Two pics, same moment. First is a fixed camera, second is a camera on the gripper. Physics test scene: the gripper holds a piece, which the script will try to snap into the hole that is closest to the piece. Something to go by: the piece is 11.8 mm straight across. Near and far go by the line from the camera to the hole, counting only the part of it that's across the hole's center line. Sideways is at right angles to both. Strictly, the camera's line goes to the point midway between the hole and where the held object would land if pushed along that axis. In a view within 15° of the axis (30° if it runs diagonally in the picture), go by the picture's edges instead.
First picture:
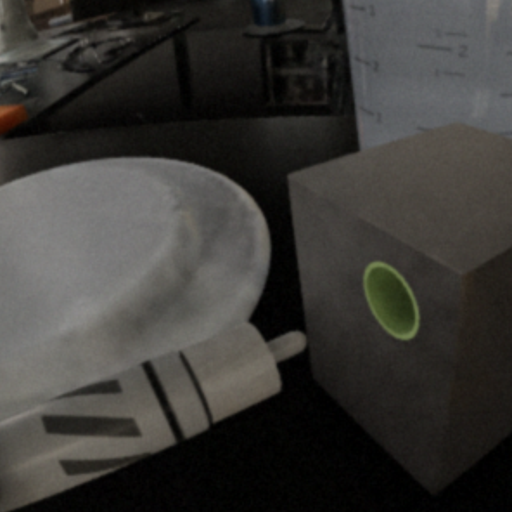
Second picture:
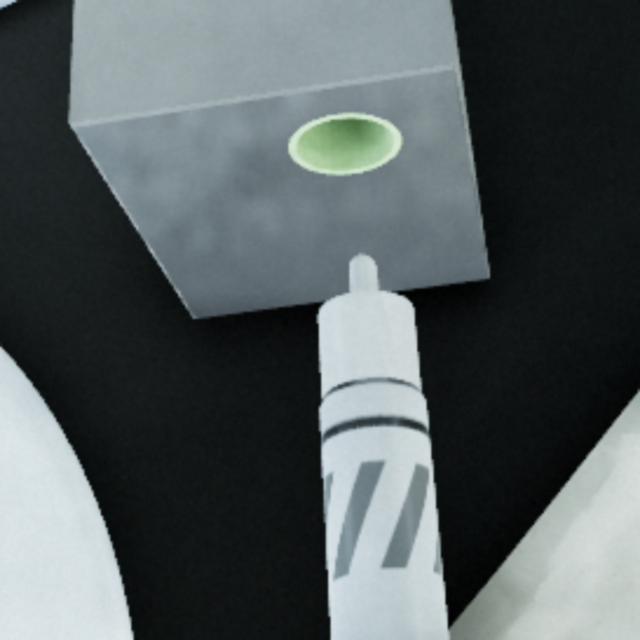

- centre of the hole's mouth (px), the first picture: (390, 301)
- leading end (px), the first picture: (305, 337)
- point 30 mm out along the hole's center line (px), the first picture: (229, 382)
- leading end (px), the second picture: (362, 256)
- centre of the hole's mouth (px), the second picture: (345, 145)
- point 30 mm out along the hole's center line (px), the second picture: (363, 365)
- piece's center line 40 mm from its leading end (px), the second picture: (387, 602)
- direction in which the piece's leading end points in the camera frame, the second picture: [-0.06, -0.84, 0.54]
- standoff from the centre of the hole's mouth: 17.4 mm
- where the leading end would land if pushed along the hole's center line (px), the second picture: (351, 132)
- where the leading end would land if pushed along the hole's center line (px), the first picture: (394, 291)
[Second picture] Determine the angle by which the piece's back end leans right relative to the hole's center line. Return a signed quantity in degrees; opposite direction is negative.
-1
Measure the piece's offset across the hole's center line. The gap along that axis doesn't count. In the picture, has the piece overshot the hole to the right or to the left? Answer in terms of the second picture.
It has overshot to the right.
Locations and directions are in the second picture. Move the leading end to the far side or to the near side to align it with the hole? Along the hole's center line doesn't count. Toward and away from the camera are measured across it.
far side
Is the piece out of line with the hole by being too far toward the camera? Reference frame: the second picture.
Yes
